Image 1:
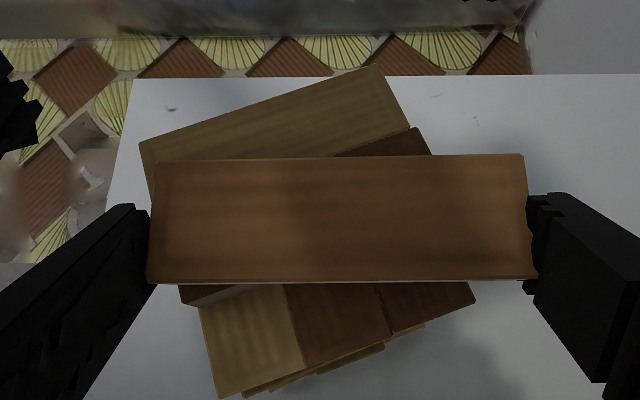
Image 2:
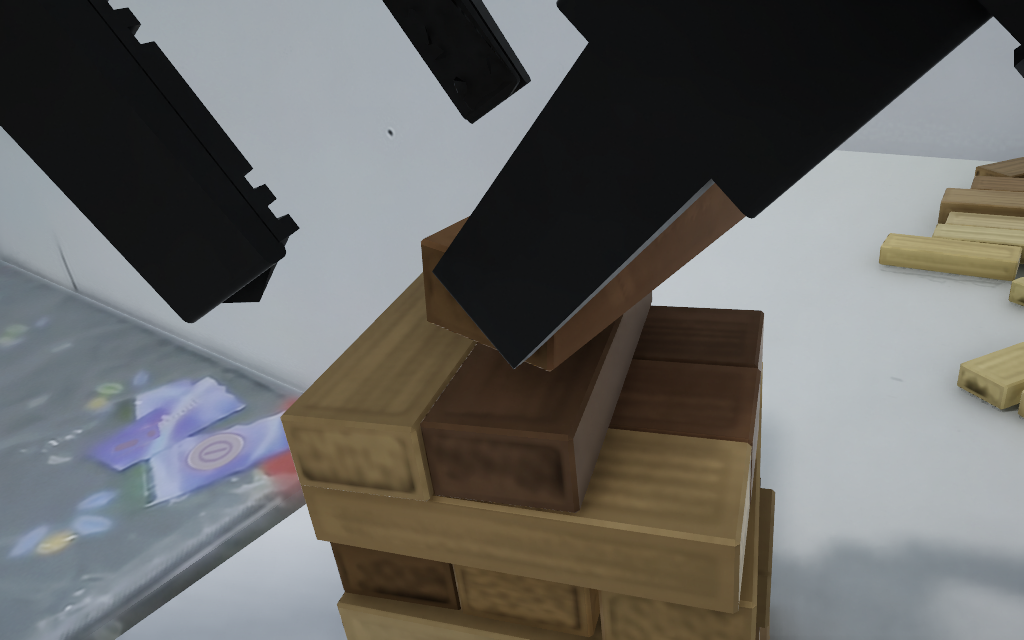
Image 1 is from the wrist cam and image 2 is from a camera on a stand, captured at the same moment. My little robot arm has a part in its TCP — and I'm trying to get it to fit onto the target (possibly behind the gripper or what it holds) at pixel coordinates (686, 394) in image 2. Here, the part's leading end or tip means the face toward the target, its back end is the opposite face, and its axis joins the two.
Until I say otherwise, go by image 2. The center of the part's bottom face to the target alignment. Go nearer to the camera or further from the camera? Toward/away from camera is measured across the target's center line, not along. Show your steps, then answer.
Leading end at x=612, y=259, target at x=686, y=394
Gap along the axis ≈ 21.9 mm
Pushed straight on, it lands at x=618, y=373
Its miss has a component of 22.4 px further from the camera
Scale that way ≈ 3.11 px/mm
Offset = 22.4 / 3.11 = 7.2 mm
=> nearer
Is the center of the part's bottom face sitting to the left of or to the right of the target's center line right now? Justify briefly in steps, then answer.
Leading end at x=612, y=259, target at x=686, y=394
Gap along the axis ≈ 21.9 mm
Pushed straight on, it lands at x=618, y=373
Its miss has a component of 67.4 px to the left
Scale that way ≈ 5.91 px/mm
Offset = 67.4 / 5.91 = 11.4 mm
=> left
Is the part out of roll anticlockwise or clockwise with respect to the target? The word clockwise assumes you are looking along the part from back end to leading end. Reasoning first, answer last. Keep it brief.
Across its leading end, its midline runs from x=556, y=242 to x=672, y=277
Matched to the target, that would run from x=547, y=251 to x=679, y=268
So it's rolled about 19° clockwise
=> clockwise
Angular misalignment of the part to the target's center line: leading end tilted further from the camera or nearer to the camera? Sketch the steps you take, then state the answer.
Leading end at x=612, y=259
10 mm back along its center line: x=615, y=202
If it were straight, that would be at x=608, y=201
The difference has a component of 1.1 px nearer to the camera
At about 2.07 px/mm, that's 1.1 / 2.07 = 0.5 mm
Its back end leans asin(0.5 / 10) = 3° that way, so its leading end points further from the camera
=> further
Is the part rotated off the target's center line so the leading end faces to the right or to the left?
left
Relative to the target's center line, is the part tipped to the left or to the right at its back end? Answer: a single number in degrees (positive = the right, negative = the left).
6
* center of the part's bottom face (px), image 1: x=337, y=228
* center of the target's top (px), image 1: x=336, y=305
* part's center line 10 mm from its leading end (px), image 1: x=337, y=219
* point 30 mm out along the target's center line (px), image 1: x=335, y=289
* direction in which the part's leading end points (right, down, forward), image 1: [0.03, 0.23, 0.97]
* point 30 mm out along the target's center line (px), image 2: x=684, y=224
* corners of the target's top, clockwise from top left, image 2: x=632, y=356, x=760, y=364, x=754, y=441, x=606, y=427
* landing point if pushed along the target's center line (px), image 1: x=337, y=251
